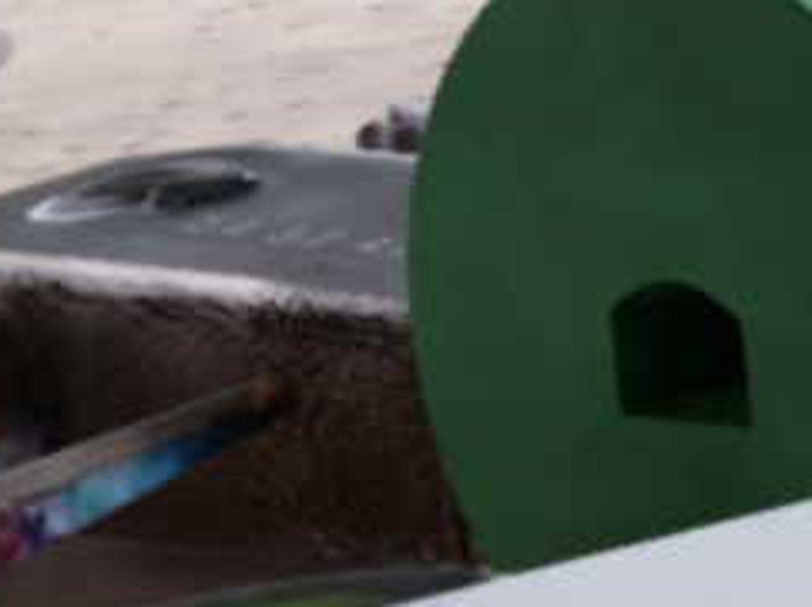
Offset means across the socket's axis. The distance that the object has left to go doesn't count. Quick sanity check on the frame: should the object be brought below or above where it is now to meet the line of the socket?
Below
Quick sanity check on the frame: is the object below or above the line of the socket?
Above
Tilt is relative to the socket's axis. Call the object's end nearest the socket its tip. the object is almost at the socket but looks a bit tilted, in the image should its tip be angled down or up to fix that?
its tip should be angled down.
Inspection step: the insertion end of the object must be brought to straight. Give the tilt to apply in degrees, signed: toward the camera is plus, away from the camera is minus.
-2°
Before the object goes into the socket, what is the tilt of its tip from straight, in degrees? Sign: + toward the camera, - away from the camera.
+2°
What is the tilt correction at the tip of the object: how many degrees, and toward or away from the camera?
2° away from the camera
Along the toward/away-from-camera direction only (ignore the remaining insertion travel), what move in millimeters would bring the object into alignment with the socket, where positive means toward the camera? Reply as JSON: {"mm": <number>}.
{"mm": 6.9}
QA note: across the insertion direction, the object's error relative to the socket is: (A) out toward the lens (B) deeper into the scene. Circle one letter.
B
